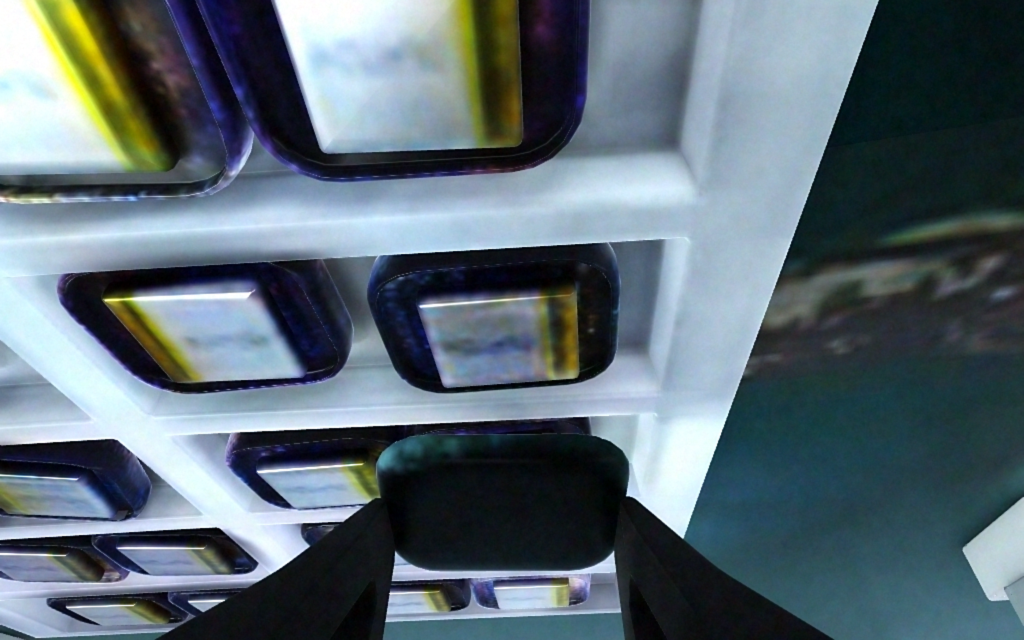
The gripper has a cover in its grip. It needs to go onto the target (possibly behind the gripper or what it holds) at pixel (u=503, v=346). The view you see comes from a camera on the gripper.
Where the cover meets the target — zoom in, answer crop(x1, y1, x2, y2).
crop(210, 160, 690, 640)
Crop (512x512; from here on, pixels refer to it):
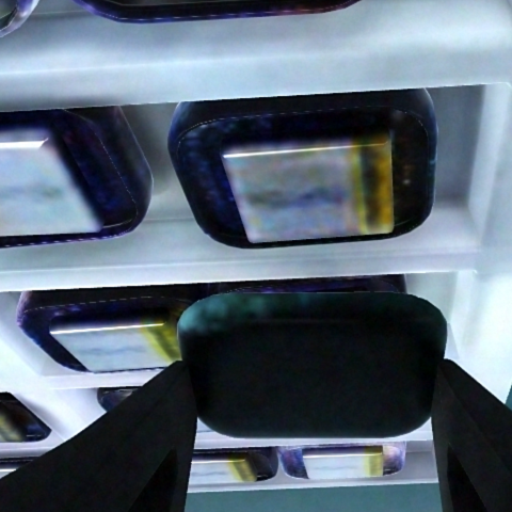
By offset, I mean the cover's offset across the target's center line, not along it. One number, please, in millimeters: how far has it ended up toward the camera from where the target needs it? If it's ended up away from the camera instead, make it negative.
-19.2 mm
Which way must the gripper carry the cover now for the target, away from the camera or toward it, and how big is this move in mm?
Toward the camera, 19.2 mm.
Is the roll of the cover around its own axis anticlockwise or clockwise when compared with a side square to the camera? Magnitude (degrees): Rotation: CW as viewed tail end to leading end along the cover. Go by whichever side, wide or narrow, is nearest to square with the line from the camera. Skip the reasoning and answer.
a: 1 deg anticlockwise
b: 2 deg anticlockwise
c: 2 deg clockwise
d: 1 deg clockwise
b
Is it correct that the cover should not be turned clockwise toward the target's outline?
Yes
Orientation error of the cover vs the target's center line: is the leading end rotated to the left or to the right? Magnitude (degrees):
Right, 1 deg
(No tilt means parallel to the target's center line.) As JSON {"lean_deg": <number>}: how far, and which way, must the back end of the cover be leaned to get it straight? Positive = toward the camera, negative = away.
{"lean_deg": -13}
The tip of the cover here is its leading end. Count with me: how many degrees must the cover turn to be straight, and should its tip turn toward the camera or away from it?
13 degrees, toward the camera.
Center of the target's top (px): (313, 199)
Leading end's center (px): (313, 367)
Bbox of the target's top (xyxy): [217, 140, 395, 247]
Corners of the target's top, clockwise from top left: (217, 155), (392, 140), (395, 236), (248, 247)
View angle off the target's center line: 51 deg
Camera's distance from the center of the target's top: 11.4 cm
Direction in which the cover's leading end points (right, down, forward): [0.00, -0.58, 0.82]
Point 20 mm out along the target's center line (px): (314, 295)
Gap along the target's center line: 23.3 mm
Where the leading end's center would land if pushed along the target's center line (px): (312, 258)
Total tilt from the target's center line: 13 deg
